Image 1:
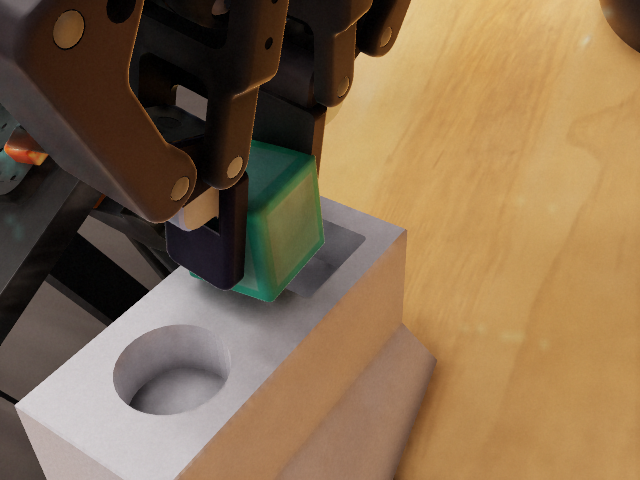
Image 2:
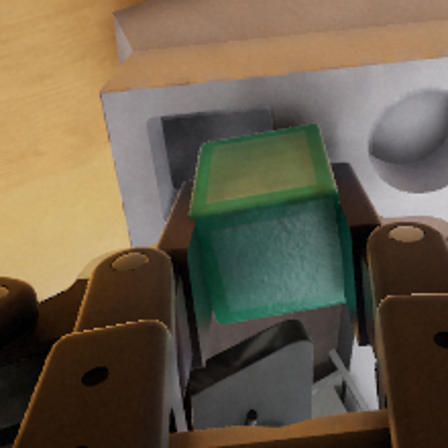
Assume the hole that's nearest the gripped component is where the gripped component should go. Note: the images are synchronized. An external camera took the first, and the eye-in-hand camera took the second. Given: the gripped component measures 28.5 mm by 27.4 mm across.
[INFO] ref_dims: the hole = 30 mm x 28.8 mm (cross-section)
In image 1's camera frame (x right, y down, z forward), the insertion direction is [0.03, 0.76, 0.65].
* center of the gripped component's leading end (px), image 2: (268, 180)
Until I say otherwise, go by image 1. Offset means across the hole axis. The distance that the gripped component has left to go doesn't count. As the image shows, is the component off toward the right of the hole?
No
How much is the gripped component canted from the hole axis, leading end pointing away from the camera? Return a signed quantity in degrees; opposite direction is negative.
-3
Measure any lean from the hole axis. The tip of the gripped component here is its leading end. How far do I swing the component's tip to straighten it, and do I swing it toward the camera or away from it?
3°, away from the camera
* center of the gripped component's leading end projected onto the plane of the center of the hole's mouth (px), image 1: (259, 268)
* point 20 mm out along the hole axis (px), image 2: (210, 207)
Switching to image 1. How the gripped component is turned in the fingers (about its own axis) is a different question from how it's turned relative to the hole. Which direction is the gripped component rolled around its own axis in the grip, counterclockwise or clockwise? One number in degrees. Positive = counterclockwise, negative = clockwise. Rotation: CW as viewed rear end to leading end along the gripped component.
5
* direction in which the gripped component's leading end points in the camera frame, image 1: [0.09, 0.79, 0.60]
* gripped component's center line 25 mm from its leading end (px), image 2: (273, 248)
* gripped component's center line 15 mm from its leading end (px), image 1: (250, 215)
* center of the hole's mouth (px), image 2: (215, 165)
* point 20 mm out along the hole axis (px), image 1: (294, 192)
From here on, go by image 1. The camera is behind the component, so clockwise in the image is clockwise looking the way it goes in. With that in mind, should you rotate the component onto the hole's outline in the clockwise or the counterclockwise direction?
Rotate it in the clockwise direction.
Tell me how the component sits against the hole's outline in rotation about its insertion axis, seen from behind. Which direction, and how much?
Counterclockwise, 4 degrees
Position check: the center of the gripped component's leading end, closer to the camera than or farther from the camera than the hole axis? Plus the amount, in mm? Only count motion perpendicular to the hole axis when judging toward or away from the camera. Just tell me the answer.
closer, 7.2 mm
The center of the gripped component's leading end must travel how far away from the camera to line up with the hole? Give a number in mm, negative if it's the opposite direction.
7.2
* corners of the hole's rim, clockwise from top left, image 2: (145, 118), (270, 104), (281, 209), (164, 223)
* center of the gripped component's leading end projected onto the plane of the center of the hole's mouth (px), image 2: (268, 174)
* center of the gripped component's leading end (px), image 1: (258, 259)
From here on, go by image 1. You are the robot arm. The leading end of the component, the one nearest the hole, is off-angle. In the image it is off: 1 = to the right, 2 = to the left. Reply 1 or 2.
1
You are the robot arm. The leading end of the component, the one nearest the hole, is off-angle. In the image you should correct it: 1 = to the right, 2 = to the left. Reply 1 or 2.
2
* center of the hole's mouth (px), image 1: (297, 248)
